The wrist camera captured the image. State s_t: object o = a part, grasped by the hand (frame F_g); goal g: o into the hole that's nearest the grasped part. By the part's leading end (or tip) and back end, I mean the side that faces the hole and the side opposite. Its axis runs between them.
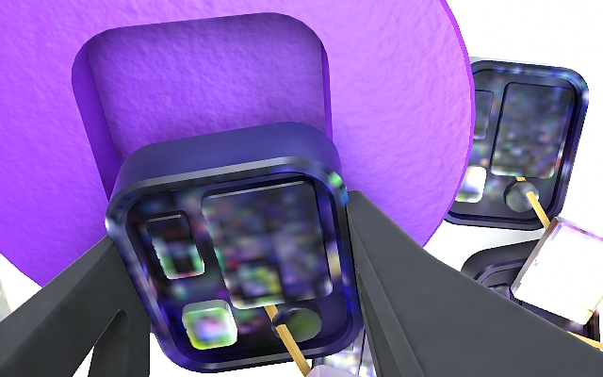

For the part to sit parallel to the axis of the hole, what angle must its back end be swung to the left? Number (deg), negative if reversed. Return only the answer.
-1
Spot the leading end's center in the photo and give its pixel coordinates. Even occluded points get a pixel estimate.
(246, 236)
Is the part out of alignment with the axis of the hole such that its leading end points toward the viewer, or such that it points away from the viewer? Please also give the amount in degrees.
Toward, 2 degrees
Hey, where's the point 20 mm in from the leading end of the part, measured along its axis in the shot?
(245, 314)
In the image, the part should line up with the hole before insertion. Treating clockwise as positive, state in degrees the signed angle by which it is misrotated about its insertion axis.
-4°
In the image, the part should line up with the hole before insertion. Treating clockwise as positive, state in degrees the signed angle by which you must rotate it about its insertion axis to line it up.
+4°
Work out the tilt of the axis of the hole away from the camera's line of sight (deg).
31 degrees
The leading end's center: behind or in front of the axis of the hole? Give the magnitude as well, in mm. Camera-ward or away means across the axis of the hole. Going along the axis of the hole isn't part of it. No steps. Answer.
Behind, 15.9 mm
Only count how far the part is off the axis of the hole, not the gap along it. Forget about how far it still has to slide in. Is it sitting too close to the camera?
No
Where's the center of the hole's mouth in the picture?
(216, 160)
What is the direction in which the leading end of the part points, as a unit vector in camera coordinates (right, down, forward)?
[-0.07, -0.58, 0.81]
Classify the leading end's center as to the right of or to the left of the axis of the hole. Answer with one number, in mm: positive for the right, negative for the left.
5.9
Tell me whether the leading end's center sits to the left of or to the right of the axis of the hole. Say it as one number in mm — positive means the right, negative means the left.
5.9
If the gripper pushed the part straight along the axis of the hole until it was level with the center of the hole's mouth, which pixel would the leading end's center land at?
(246, 229)
